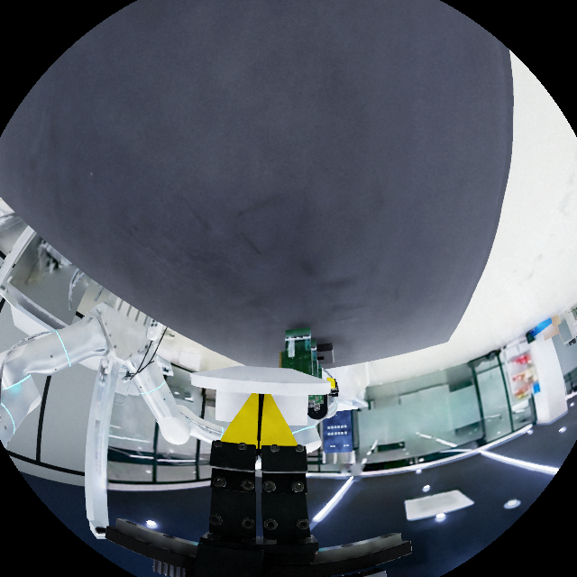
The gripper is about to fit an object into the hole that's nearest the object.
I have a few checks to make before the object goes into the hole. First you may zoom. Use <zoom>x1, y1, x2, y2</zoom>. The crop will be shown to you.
<zoom>70, 260, 370, 560</zoom>
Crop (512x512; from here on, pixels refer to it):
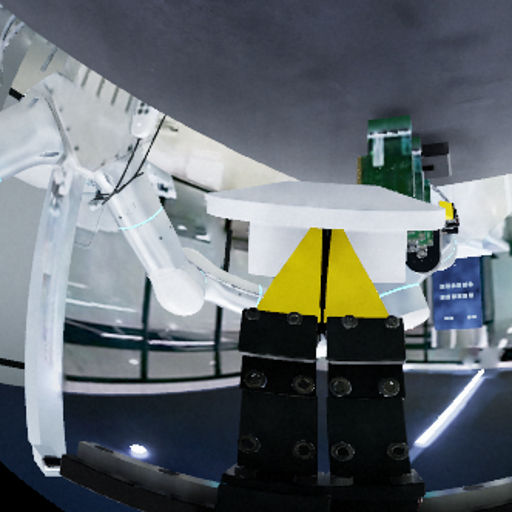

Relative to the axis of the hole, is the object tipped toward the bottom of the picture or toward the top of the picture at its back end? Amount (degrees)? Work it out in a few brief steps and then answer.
Leading end at (333, 187)
50 mm back along its center line: (332, 189)
If it were straight, that would be at (310, 193)
The difference has a component of 4.7 px toward the top of the picture
At about 1.27 px/mm, that's 4.7 / 1.27 = 3.7 mm
Its back end leans asin(3.7 / 50) = 4° that way, so its leading end points toward the bottom of the picture
Answer: up, 4°

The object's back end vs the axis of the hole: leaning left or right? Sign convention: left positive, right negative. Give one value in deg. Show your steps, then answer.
Leading end at (333, 187)
50 mm back along its center line: (332, 189)
If it were straight, that would be at (310, 193)
The difference has a component of 20.4 px right
At about 1.22 px/mm, that's 20.4 / 1.22 = 16.7 mm
Its back end leans asin(16.7 / 50) = 20° that way, so its leading end points left
Answer: -20

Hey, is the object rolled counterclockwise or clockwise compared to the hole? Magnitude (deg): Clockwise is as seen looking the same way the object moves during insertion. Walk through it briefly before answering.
Across its leading end, its midline runs from (294, 184) to (372, 189)
Matched to the hole, that would run from (294, 189) to (372, 184)
So it's rolled about 7° clockwise
Answer: clockwise, 7°

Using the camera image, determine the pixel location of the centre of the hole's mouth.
(405, 170)

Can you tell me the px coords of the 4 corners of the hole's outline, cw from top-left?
(377, 170), (433, 164), (434, 170), (377, 175)

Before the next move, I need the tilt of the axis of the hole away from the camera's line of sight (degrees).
11°

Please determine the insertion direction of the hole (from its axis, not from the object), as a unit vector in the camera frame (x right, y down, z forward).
[0.25, 0.23, 0.94]

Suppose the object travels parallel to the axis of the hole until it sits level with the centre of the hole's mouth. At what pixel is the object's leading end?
(385, 170)
